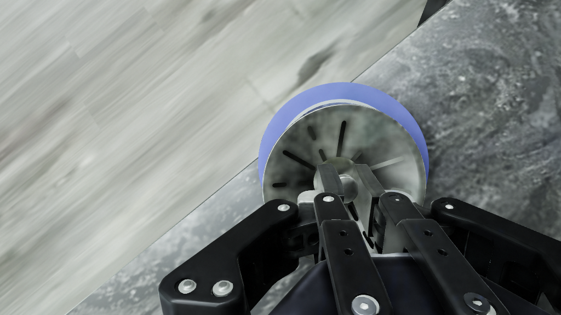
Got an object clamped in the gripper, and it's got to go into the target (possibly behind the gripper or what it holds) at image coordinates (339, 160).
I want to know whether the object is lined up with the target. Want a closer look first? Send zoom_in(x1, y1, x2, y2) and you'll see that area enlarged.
zoom_in(160, 30, 420, 290)
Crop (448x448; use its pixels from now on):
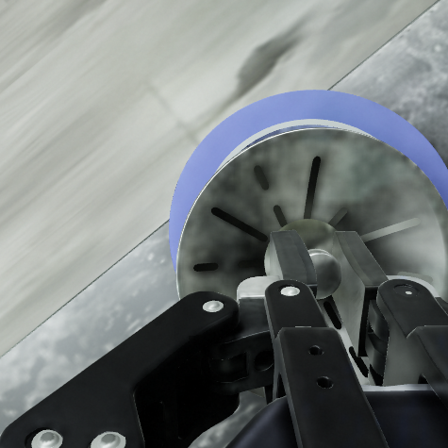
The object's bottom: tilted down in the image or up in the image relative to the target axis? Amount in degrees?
up, 17.7 deg
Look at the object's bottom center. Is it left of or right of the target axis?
left
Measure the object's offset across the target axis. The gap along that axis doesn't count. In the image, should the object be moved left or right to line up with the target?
Right
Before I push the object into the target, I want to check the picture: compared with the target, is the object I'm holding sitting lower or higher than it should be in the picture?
lower
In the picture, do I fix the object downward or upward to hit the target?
Fix it upward in the picture.
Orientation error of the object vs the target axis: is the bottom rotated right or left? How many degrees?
left, 11.6 deg
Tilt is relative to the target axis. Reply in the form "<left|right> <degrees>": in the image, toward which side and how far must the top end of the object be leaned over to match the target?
left 11.6
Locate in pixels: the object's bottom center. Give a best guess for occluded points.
(306, 260)
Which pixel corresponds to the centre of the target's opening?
(308, 224)
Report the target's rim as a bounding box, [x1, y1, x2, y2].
[205, 126, 418, 331]
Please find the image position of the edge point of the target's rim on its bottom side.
(312, 332)
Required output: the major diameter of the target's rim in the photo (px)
214 px
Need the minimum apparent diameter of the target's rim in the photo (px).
205 px
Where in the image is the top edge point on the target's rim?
(304, 124)
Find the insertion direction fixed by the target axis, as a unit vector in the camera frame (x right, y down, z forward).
[0.18, 0.19, 0.97]
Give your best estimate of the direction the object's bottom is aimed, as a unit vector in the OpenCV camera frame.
[-0.03, -0.12, 0.99]
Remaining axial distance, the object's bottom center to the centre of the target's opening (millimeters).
Can't tell exactly when looking along the axis: roughly 13 to 34 mm. A look from the side would help.
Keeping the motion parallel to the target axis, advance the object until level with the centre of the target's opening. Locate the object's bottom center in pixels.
(306, 265)
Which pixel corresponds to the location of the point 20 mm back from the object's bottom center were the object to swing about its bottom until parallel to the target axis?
(305, 252)
